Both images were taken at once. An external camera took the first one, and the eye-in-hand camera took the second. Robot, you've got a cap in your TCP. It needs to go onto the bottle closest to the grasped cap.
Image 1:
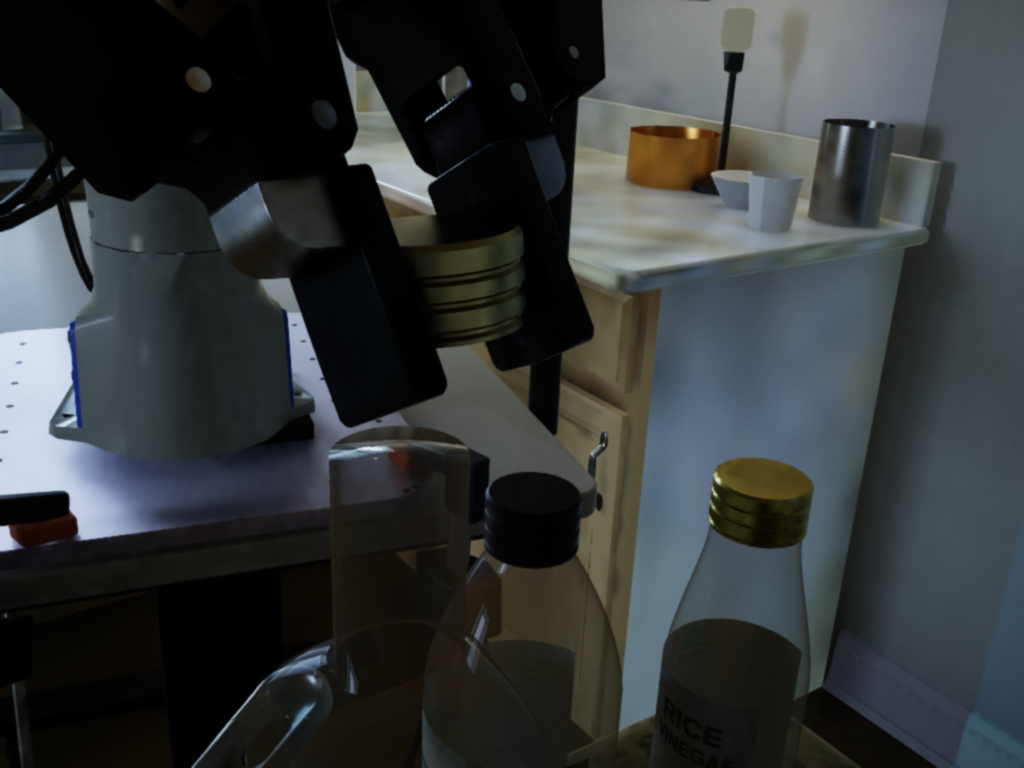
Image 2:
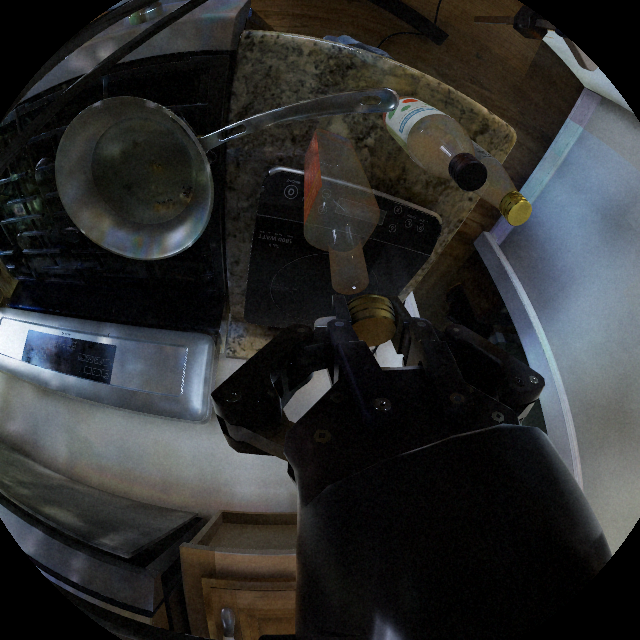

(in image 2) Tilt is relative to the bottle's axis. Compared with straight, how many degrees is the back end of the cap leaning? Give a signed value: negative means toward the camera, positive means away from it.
-6°
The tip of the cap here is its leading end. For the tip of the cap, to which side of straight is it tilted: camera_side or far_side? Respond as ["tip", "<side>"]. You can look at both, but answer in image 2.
["tip", "far_side"]
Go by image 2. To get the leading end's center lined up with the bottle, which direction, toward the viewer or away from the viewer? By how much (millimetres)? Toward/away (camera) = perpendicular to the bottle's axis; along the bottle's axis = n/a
2 mm toward
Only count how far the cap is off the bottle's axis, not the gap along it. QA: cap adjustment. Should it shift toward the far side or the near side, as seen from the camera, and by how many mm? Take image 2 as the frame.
Near side, 2 mm
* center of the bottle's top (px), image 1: [399, 454]
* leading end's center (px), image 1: [437, 323]
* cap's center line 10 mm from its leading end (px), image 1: [433, 267]
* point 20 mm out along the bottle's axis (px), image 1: [399, 347]
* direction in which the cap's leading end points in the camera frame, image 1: [0.05, 0.94, 0.33]
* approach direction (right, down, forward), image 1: [-0.04, 0.93, 0.37]
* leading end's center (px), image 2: [367, 311]
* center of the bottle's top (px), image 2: [350, 283]
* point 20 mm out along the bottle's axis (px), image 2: [354, 307]
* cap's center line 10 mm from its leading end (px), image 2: [370, 324]
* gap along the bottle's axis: 23 mm
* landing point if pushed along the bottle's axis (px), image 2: [362, 283]
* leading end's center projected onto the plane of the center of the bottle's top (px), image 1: [436, 441]
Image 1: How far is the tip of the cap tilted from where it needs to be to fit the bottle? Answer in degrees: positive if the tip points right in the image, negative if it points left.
+5°
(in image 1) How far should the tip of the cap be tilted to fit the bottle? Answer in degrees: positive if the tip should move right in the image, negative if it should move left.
-5°
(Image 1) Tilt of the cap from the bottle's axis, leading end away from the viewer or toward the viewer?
toward
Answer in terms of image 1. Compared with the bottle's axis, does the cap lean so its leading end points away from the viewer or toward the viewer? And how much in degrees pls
3° toward
